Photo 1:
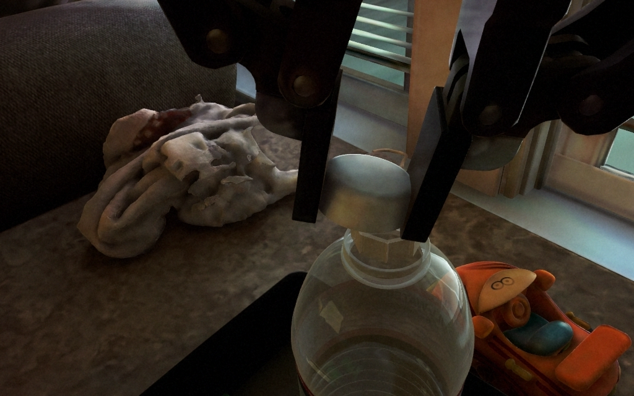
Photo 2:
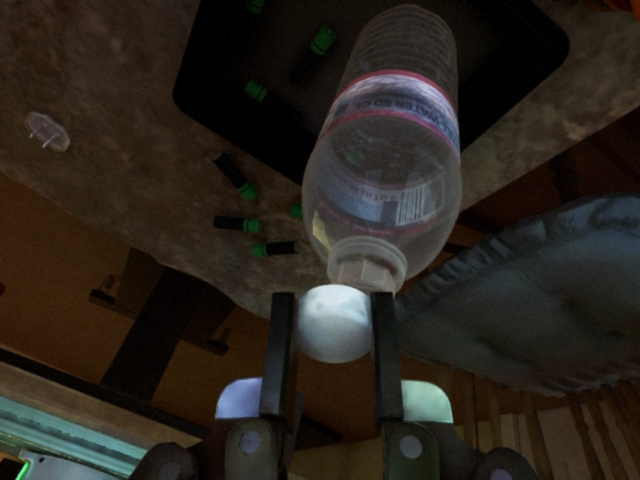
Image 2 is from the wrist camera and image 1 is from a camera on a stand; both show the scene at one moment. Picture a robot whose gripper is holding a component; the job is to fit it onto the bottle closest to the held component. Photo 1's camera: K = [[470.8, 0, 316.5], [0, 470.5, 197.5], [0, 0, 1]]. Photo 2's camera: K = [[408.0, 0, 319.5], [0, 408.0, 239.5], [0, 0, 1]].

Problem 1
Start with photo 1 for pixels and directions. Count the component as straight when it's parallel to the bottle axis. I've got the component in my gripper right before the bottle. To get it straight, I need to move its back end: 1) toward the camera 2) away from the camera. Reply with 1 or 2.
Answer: 1

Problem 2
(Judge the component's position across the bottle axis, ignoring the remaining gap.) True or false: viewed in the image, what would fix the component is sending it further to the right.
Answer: True

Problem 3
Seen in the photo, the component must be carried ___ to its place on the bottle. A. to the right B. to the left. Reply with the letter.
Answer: A

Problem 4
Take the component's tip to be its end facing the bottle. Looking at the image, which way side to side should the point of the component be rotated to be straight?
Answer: Right

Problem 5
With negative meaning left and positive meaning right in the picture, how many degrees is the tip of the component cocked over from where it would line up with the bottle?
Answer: -10°

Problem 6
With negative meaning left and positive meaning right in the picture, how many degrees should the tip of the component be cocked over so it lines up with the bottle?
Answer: 10°

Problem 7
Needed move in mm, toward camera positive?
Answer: -2 mm
